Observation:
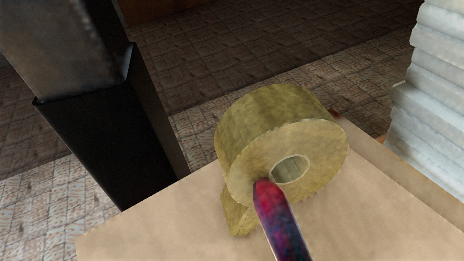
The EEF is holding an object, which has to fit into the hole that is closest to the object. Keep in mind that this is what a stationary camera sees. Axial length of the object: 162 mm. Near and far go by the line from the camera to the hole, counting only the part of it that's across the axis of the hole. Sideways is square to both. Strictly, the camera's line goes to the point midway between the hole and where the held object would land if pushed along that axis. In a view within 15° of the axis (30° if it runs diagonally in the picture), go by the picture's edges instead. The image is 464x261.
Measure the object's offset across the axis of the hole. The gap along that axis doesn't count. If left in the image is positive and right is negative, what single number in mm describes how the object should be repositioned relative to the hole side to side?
-15 mm
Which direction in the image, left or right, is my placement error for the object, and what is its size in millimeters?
Left, 15 mm
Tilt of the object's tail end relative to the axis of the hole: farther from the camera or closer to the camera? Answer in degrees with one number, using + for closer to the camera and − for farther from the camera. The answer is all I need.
-1
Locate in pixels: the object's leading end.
x=262, y=183
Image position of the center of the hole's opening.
x=289, y=170
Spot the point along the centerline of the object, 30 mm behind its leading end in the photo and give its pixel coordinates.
x=285, y=237
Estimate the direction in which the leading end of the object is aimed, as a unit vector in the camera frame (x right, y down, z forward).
[-0.26, -0.65, 0.71]
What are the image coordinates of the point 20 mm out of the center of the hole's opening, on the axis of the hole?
x=307, y=202
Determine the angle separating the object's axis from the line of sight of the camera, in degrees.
56°
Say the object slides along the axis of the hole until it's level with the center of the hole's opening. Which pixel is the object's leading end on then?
x=261, y=181
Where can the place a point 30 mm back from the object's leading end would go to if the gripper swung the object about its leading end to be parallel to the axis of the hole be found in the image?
x=285, y=236
